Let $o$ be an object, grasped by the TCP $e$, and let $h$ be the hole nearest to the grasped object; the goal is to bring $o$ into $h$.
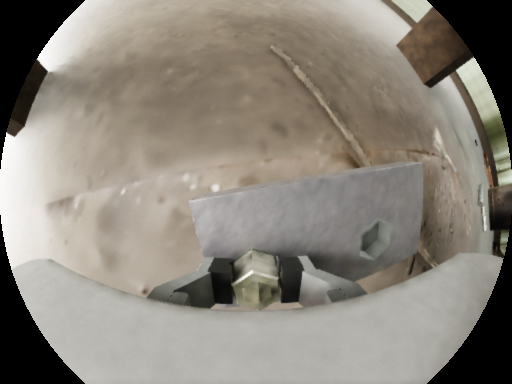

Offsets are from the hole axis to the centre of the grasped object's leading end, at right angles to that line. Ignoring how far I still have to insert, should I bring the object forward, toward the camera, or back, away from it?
I should bring it back.
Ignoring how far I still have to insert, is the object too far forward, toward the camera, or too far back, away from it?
It's too far forward.
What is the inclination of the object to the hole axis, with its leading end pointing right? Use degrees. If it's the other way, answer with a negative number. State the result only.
-1
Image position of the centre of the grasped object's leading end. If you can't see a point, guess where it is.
(255, 268)
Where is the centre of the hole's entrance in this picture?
(256, 270)
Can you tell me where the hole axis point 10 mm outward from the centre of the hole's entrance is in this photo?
(256, 281)
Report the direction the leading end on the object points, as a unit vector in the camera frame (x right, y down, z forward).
[-0.02, -0.11, 0.99]
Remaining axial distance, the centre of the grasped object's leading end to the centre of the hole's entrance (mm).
0.6 mm
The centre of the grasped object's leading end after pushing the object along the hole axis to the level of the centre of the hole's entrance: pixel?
(255, 267)
